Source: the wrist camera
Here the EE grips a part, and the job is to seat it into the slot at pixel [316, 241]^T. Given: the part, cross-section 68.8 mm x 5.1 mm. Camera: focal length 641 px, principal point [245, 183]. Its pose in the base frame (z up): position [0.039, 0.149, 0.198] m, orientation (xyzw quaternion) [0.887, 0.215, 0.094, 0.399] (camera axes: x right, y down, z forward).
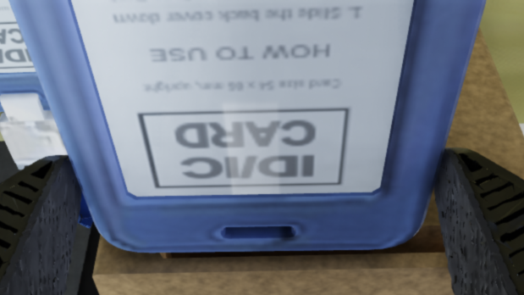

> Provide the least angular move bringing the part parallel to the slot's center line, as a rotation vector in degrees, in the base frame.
[-2, -1, 0]
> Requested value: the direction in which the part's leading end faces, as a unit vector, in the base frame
[0.50, -0.87, -0.03]
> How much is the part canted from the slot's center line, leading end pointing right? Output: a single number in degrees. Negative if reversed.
0.1
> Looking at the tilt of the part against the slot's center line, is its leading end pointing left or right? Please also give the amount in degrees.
right, 0.1 degrees
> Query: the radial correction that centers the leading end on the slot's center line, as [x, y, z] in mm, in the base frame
[11.2, 6.4, -2.8]
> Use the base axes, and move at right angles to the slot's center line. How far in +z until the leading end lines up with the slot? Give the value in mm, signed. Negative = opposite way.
-2.8
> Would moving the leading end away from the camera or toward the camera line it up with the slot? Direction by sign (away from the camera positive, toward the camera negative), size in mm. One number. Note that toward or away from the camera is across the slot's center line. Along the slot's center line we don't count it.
3.4
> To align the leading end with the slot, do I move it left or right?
right
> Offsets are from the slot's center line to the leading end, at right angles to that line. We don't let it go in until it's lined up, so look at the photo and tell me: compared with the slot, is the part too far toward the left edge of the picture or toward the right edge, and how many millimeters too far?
Toward the left edge, 12.7 mm
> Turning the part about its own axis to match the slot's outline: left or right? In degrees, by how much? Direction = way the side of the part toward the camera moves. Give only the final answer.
right, 0.6 degrees
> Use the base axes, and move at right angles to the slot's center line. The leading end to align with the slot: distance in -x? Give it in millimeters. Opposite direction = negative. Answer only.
-11.2
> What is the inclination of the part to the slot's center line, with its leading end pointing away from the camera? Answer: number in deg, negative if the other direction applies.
1.8
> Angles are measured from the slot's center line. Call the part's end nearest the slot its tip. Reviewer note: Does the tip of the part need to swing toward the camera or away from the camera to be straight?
The tip needs to swing 1.8° toward the camera.
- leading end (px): [259, 243]
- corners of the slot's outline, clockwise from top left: [162, 231], [470, 224], [477, 251], [159, 258]
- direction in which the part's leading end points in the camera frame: [0.05, 0.64, 0.77]
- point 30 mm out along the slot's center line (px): [321, 148]
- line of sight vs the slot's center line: 36.5 degrees
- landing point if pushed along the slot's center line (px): [259, 252]
